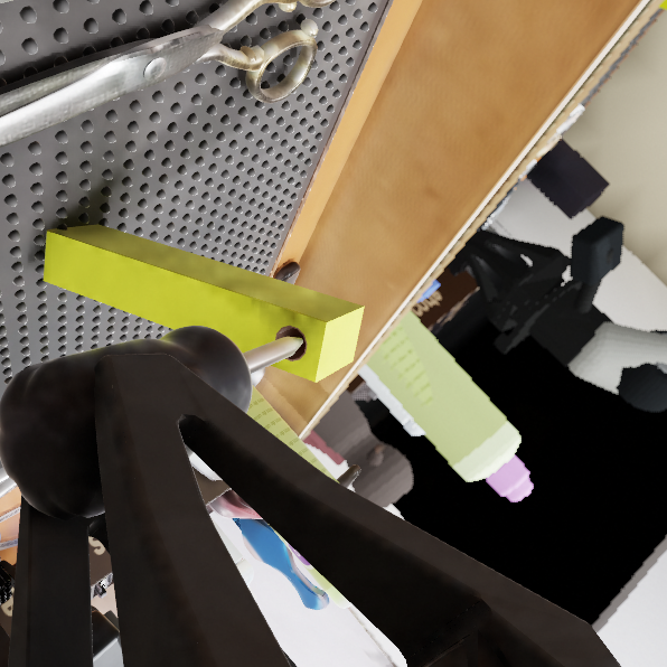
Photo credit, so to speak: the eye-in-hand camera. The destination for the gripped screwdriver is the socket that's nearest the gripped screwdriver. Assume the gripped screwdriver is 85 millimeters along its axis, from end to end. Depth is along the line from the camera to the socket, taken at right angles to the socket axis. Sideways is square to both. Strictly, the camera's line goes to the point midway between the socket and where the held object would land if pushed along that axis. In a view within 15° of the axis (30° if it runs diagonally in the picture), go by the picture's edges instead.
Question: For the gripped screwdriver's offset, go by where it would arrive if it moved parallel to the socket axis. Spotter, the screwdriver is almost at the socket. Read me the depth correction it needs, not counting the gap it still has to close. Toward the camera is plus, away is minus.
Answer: -4.1 mm

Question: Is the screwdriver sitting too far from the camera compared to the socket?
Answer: No
